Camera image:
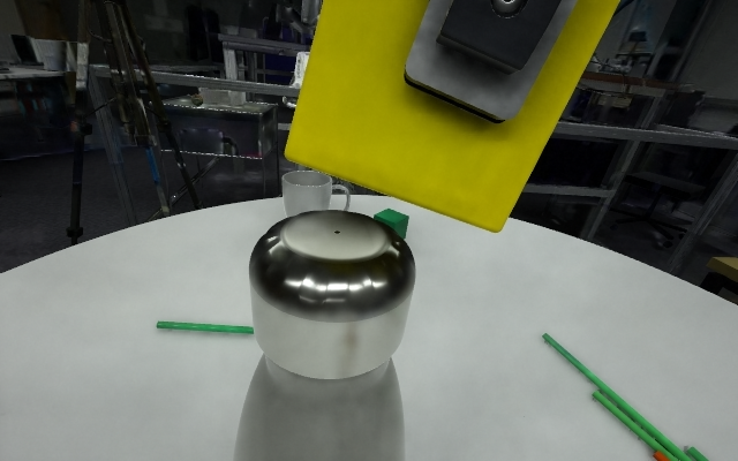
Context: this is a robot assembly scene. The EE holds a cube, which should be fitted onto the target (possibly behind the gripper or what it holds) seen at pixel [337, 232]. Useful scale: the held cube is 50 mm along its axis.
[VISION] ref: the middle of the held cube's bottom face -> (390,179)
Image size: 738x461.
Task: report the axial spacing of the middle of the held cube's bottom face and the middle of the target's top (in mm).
10

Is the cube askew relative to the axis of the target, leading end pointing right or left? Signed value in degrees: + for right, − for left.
-13

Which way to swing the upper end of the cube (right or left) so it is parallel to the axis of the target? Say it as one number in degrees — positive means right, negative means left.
-13

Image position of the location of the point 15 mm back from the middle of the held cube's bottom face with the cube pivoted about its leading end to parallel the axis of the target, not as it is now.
(398,124)

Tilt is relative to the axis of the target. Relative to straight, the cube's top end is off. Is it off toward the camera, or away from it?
away

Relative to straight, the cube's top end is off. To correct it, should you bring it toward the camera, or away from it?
toward

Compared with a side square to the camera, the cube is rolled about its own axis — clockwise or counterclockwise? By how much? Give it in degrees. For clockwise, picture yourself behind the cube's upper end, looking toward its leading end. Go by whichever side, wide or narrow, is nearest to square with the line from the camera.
5° counterclockwise

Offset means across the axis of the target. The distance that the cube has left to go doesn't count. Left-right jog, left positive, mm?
12 mm

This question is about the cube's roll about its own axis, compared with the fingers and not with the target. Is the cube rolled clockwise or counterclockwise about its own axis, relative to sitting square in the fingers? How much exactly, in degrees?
2° counterclockwise

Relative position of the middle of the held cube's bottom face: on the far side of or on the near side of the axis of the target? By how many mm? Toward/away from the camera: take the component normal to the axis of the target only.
16 mm to the far side

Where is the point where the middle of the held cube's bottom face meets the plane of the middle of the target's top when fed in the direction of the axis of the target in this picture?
(385,212)
